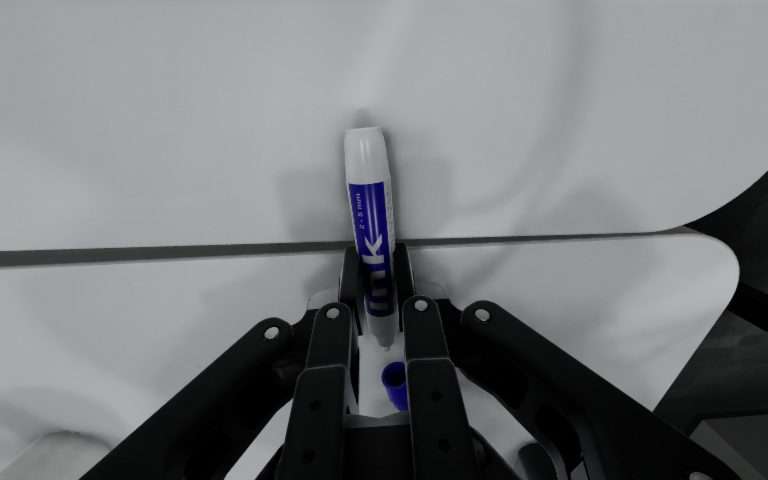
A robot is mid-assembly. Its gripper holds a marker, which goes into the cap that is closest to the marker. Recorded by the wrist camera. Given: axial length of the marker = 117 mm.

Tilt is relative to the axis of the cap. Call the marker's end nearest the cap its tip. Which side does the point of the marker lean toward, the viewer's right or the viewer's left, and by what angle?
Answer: The viewer's left, 9°
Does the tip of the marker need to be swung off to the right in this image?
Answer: Yes.
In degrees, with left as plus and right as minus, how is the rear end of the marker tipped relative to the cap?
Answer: -9°
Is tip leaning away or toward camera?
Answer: away
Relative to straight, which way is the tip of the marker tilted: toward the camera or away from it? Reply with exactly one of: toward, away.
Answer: away
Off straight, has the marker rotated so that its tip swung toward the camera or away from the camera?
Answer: Away from the camera
